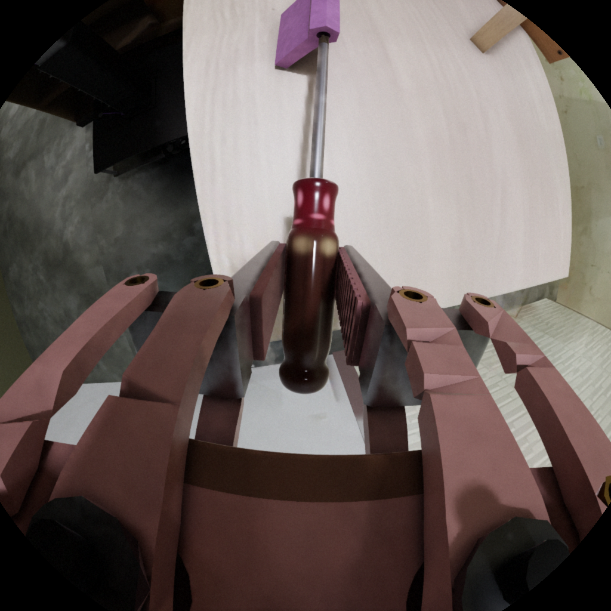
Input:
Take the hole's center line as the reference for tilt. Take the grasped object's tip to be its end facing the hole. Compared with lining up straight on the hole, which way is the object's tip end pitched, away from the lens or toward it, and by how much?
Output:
Away from the lens, 10°
